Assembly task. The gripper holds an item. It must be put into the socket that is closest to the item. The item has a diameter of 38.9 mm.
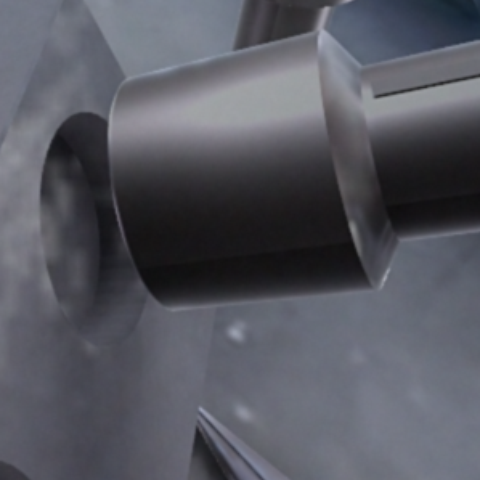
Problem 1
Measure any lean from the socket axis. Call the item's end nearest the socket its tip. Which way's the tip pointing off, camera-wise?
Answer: Toward the camera.

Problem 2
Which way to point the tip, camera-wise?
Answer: Away from the camera.

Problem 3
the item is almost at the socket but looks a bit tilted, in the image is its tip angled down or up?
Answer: its tip is angled down.

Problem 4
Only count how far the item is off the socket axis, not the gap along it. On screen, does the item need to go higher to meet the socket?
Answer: No

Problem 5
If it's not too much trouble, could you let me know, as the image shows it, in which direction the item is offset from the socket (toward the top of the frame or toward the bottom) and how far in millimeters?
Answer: Toward the top of the frame, 5 mm
